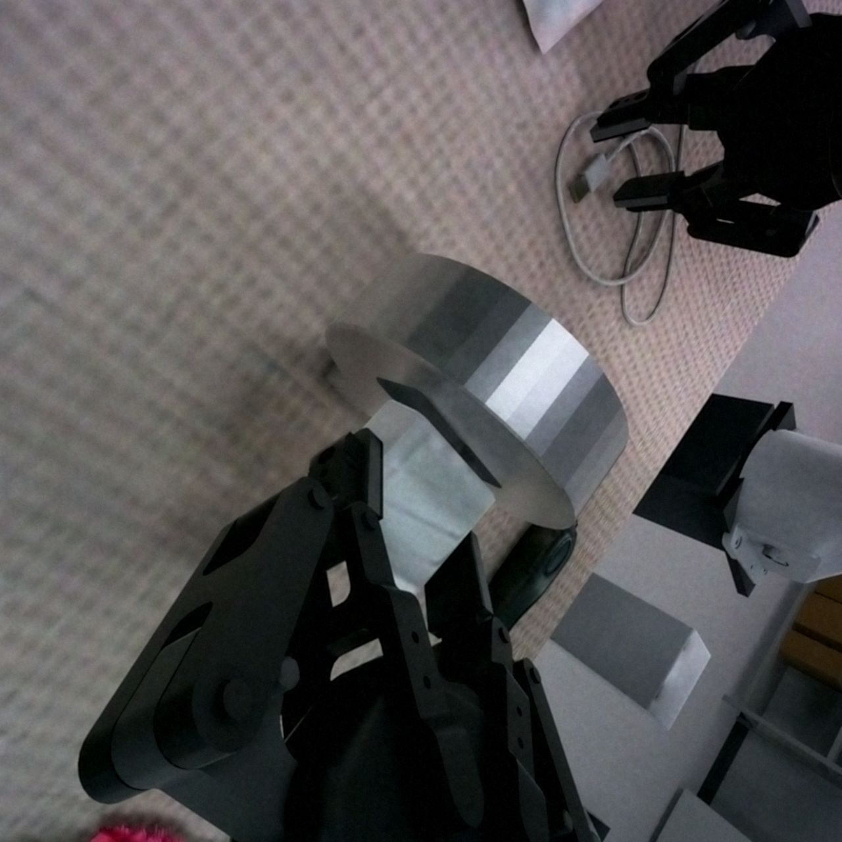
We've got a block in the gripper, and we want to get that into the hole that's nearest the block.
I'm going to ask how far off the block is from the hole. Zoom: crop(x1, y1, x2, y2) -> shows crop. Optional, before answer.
crop(330, 270, 590, 530)
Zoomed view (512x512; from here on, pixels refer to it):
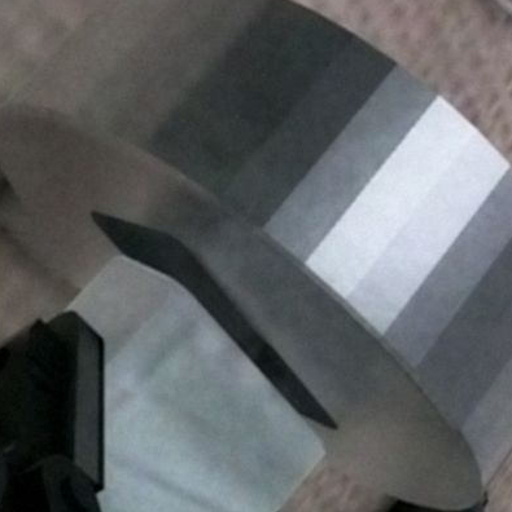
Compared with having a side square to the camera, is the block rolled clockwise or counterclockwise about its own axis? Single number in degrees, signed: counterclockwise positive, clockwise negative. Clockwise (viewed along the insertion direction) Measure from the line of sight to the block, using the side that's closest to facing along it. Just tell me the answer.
-35.0
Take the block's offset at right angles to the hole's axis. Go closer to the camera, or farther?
Closer.
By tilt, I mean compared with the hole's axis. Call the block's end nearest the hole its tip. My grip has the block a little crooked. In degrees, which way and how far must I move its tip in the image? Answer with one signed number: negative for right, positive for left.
2.9°
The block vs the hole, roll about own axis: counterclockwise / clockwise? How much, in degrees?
Counterclockwise, 3.9°
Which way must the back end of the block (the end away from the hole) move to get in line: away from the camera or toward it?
Toward it
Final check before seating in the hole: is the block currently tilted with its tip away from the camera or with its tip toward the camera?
It is tilted with its tip 3.5° toward the camera.
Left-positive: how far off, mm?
-5 mm
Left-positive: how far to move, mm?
5 mm
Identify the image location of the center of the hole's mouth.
(216, 323)
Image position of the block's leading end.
(225, 352)
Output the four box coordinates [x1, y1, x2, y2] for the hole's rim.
[80, 206, 348, 437]
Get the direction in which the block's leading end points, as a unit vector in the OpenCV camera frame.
[0.66, -0.73, 0.17]
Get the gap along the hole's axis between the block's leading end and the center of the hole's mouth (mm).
2 mm
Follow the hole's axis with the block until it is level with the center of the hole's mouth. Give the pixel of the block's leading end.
(233, 342)
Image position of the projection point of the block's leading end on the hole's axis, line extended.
(208, 333)
